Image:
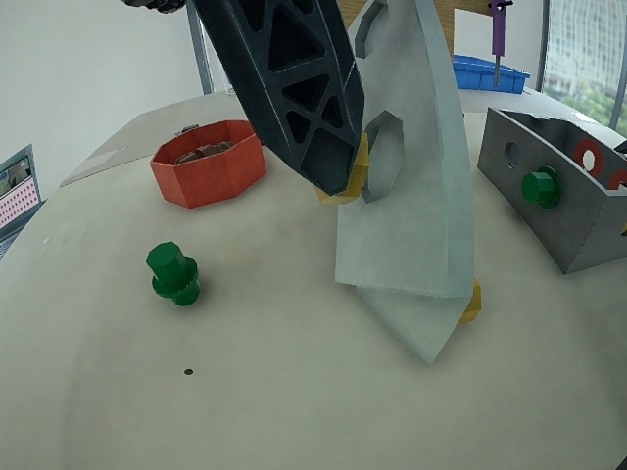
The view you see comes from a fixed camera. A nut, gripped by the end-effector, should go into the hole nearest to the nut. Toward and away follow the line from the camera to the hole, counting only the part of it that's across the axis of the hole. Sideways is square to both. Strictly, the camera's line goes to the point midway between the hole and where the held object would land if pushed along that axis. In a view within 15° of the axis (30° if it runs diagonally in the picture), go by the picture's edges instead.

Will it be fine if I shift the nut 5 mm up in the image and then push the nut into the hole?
No. Swing the nut's tail end 5° up in the image, pivoting on its leading end. Then make that move, and slide it straight in.

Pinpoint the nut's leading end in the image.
(351, 163)

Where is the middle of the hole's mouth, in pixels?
(376, 156)

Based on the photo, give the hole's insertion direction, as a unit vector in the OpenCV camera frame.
[0.94, 0.09, 0.32]

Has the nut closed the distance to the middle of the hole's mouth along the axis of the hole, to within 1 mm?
no

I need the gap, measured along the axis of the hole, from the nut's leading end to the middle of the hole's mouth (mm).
9

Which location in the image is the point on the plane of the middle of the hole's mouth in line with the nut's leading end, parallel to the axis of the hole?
(373, 168)
